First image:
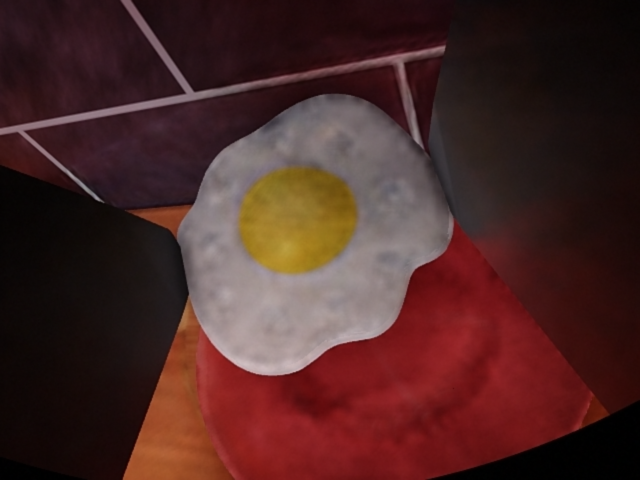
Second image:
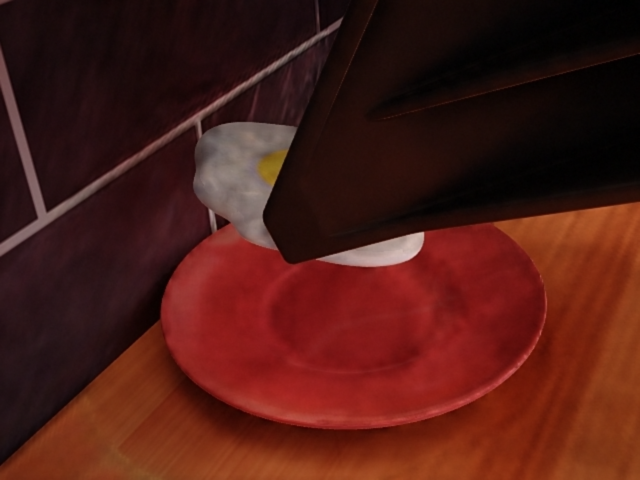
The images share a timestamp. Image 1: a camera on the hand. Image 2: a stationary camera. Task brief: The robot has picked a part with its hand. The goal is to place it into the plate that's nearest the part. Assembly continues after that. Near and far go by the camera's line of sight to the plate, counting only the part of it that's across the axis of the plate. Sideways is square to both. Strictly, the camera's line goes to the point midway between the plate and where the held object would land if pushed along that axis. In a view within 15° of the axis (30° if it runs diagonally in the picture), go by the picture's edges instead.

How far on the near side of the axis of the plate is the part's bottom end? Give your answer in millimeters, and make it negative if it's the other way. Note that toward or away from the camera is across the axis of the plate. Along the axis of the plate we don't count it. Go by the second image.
4.7
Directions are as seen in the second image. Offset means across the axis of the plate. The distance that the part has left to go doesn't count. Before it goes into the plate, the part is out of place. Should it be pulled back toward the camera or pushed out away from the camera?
Pushed out
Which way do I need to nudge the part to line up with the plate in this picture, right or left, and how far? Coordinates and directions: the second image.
Right, 10.4 mm
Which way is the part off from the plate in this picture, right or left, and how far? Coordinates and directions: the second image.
Left, 10.4 mm
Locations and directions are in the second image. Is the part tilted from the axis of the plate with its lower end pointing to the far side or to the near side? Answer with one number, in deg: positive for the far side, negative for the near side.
0
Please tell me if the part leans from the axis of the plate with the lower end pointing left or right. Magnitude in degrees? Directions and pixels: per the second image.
17° left
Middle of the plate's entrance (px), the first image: [378, 314]
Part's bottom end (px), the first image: [306, 228]
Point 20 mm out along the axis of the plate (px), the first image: [356, 274]
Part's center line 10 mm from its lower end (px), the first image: [294, 210]
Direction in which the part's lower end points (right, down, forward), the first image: [0.21, 0.31, 0.93]
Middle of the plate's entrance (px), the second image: [353, 284]
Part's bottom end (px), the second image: [304, 198]
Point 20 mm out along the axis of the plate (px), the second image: [350, 216]
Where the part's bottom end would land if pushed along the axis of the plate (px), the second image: [312, 298]
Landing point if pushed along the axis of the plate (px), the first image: [345, 289]
